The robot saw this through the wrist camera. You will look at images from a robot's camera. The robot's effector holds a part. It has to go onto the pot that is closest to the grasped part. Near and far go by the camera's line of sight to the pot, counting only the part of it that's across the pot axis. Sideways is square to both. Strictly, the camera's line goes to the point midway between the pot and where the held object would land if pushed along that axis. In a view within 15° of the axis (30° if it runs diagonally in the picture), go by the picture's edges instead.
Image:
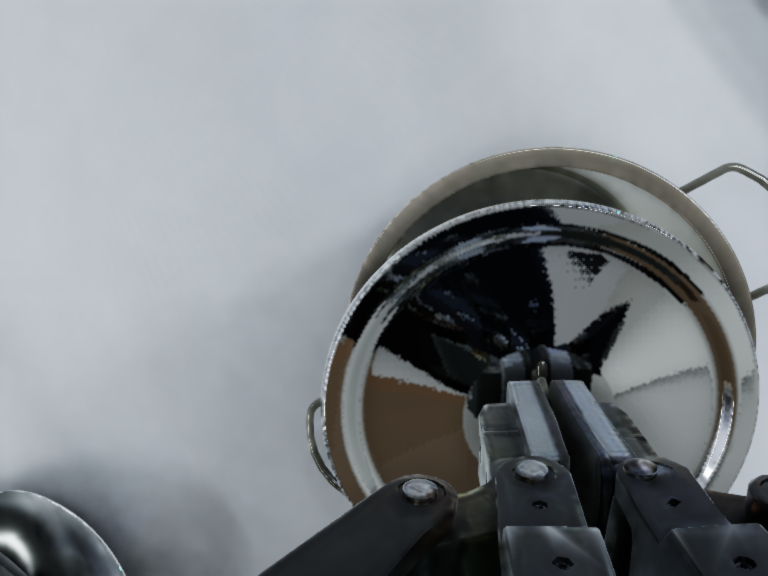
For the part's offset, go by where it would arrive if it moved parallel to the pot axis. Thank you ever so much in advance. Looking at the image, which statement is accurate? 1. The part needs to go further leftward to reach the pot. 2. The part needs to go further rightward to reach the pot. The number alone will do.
2
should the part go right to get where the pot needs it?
yes
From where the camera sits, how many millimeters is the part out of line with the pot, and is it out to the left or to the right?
8 mm, to the left
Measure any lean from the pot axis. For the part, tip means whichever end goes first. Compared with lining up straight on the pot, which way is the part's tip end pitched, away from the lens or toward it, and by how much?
Toward the lens, 7°
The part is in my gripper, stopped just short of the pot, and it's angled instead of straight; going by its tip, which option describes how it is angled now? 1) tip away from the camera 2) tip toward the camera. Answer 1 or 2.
2
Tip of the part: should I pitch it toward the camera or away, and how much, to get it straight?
Away, 7°
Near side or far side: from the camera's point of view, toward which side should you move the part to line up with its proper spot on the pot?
Near side
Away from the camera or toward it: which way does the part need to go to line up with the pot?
toward
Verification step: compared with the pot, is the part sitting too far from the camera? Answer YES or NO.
YES
